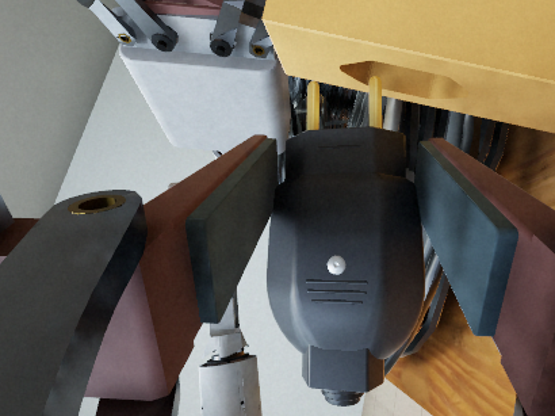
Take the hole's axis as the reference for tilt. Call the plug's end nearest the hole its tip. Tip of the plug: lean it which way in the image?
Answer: Right

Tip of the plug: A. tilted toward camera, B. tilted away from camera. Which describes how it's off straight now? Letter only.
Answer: B

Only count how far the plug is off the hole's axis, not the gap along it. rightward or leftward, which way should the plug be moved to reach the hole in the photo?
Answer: rightward

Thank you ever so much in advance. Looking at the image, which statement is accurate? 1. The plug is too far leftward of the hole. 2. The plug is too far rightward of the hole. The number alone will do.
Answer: 1

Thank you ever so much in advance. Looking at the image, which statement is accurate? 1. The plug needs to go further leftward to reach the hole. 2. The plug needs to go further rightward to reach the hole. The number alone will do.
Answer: 2

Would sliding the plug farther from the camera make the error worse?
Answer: No

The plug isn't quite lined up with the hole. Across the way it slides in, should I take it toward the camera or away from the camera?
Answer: away
